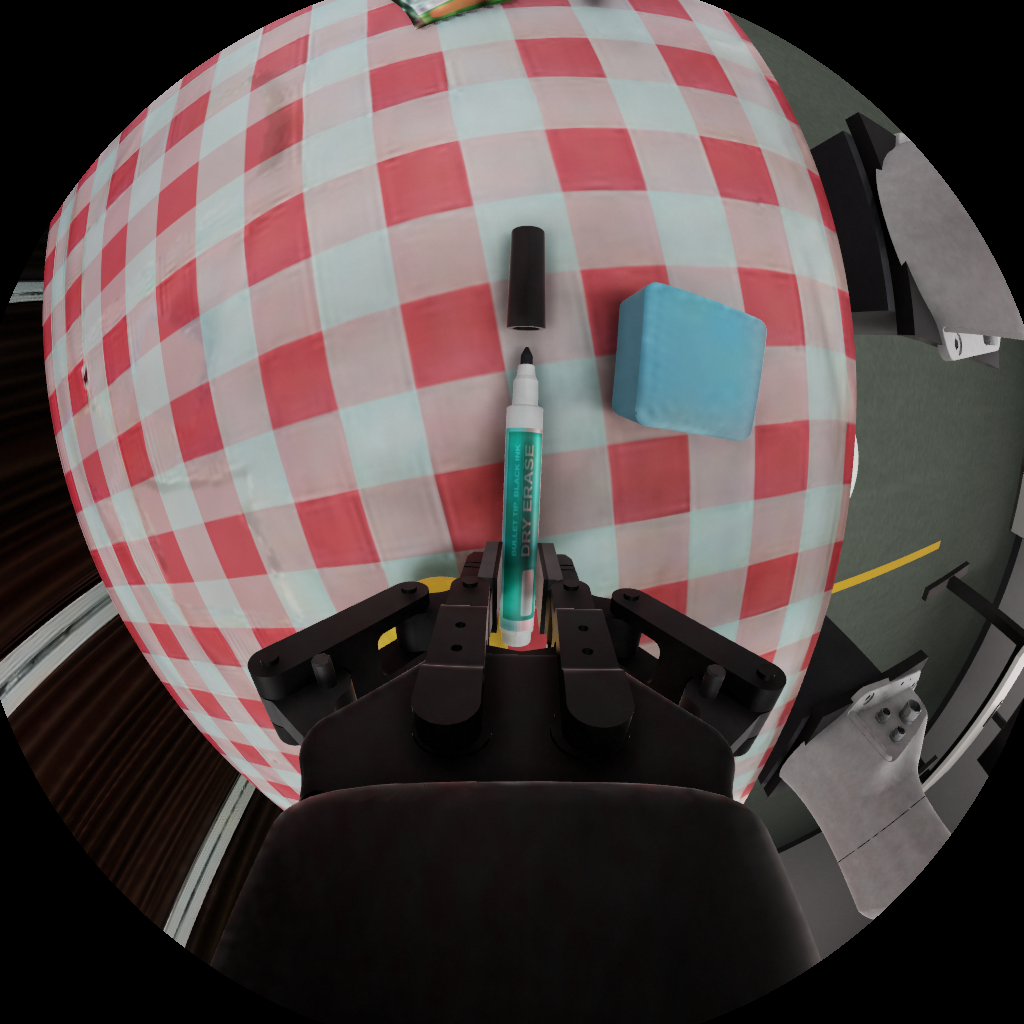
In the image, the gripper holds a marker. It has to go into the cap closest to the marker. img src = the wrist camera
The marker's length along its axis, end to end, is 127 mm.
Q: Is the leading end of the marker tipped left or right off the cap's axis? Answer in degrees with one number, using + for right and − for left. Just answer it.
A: 0
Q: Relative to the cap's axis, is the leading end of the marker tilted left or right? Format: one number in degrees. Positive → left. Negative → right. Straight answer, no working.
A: 0
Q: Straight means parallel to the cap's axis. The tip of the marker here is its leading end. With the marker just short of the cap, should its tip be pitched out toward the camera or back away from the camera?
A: Out toward the camera
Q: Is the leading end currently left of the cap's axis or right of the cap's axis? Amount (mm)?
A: 0.6 mm right
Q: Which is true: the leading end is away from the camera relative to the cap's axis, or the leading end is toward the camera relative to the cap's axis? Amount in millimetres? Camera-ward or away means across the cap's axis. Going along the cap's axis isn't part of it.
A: Unclear from this view: somewhere between 1.0 mm toward and 13.0 mm away. A closer look or another angle would help.
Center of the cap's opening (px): (526, 328)
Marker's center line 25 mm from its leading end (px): (525, 404)
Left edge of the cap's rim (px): (512, 328)
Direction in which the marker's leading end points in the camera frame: [0.04, -0.99, -0.11]
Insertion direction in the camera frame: [0.02, -0.94, -0.35]
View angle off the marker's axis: 71 degrees
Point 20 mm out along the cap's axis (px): (525, 375)
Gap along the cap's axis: 7.8 mm
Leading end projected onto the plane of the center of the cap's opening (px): (527, 329)
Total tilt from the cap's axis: 14 degrees
